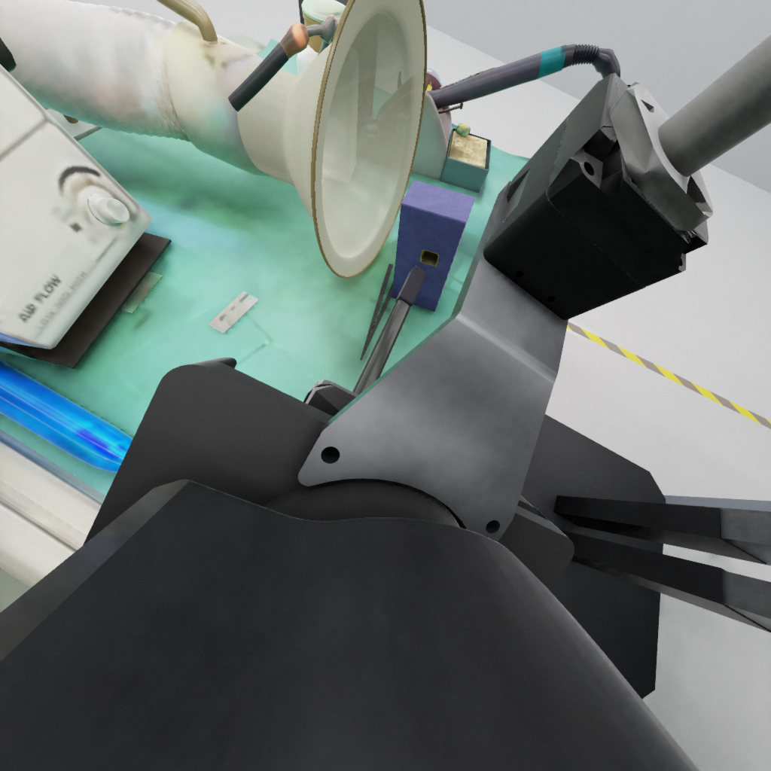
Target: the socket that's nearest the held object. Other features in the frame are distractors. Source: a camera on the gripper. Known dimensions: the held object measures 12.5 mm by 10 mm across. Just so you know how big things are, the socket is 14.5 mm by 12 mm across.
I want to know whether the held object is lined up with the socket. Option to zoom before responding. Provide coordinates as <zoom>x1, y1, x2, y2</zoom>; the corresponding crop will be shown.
<zoom>370, 220, 480, 330</zoom>
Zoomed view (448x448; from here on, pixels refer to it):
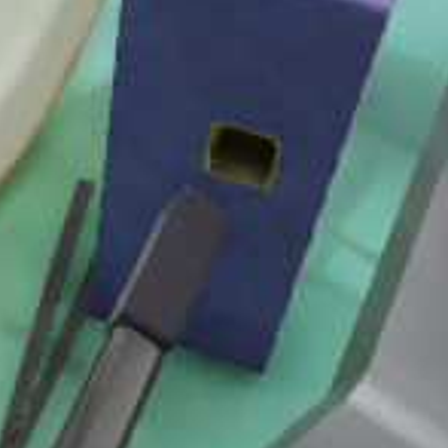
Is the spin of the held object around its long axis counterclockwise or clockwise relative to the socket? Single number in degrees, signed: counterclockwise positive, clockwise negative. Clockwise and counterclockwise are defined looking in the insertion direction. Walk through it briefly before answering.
Across its leading end, its midline runs from (176, 195) to (220, 228)
Matched to the socket, that would run from (172, 203) to (225, 220)
So it's rolled about 23° clockwise
Answer: -23
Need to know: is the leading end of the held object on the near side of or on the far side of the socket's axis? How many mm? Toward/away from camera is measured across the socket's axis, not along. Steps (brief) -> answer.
Leading end at (198, 212), socket at (241, 155)
Gap along the axis ≈ 24.3 mm
Pushed straight in, it lands at (232, 134)
Its miss has a component of 15.4 px to the near side
Scale that way ≈ 4.02 px/mm
Offset = 15.4 / 4.02 = 3.8 mm
Answer: 3.8 mm to the near side
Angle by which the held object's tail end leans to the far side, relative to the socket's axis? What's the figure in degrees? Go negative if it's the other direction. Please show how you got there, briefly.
If it were straight, the held object would be seen about 43° from end-on
It's seen about 42° from end-on
Its tail end leans 43 - 42 = 1° to the near side, so its leading end points to the far side
Answer: -1
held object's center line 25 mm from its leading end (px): (159, 297)
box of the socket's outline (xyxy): [205, 121, 279, 188]
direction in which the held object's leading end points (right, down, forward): [0.37, -0.85, 0.38]
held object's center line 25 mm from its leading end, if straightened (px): (161, 298)
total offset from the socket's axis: 5.2 mm
